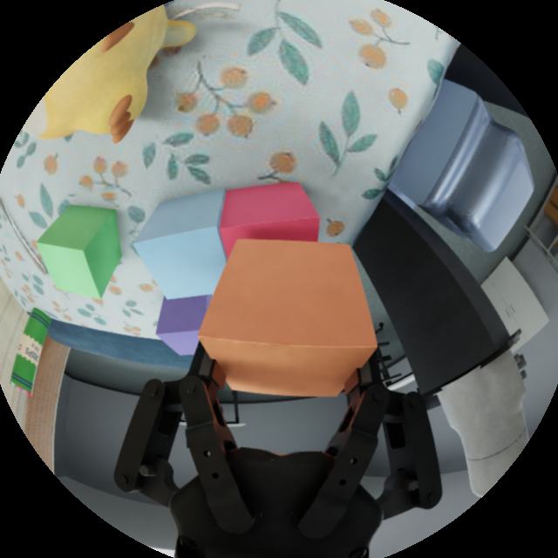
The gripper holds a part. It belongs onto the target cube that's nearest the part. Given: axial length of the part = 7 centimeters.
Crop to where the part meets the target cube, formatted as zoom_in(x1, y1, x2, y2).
zoom_in(140, 170, 390, 420)
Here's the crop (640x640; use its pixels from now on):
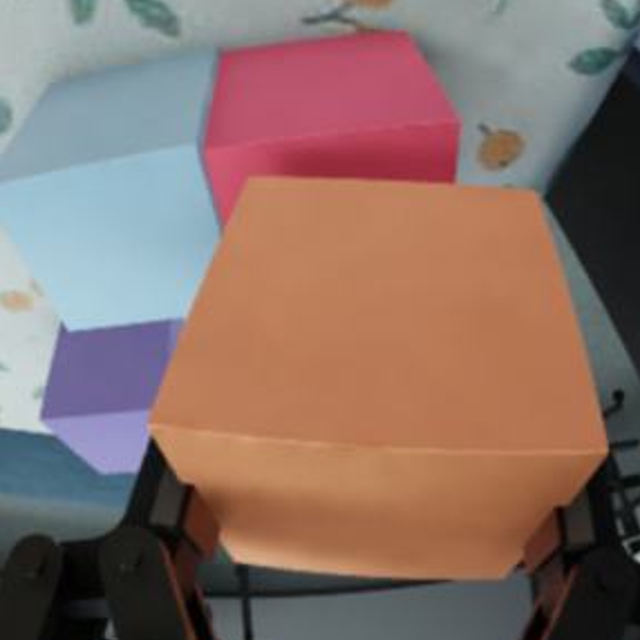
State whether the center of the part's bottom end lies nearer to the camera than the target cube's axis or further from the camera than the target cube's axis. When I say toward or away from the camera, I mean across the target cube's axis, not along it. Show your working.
Leading end at (387, 287), target cube at (341, 230)
Gap along the axis ≈ 24.6 mm
Pushed straight on, it lands at (373, 228)
Its miss has a component of 4.7 px further from the camera
Scale that way ≈ 2.37 px/mm
Offset = 4.7 / 2.37 = 2.0 mm
Answer: further
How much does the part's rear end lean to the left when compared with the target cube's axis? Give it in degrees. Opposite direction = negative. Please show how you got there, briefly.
Leading end at (387, 287)
50 mm back along its center line: (377, 446)
If it were straight, that would be at (425, 452)
The difference has a component of 45.5 px to the left
At about 4.56 px/mm, that's 45.5 / 4.56 = 10.0 mm
Its rear end leans asin(10.0 / 50) = 12° that way, so its leading end points to the right
Answer: +12
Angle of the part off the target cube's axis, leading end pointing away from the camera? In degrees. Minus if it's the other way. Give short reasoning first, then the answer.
If it were straight, the part would be seen about 50° from end-on
It's seen about 43° from end-on
Its rear end leans 50 - 43 = 7° nearer to the camera, so its leading end points further from the camera
Answer: +7
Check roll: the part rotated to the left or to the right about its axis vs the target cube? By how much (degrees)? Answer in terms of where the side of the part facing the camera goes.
right, 2°
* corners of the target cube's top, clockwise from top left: (200, 150), (463, 120), (444, 290), (249, 316)
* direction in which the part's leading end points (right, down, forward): [0.08, -0.68, 0.73]
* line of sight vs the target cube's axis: 43°
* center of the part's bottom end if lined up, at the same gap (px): (351, 289)
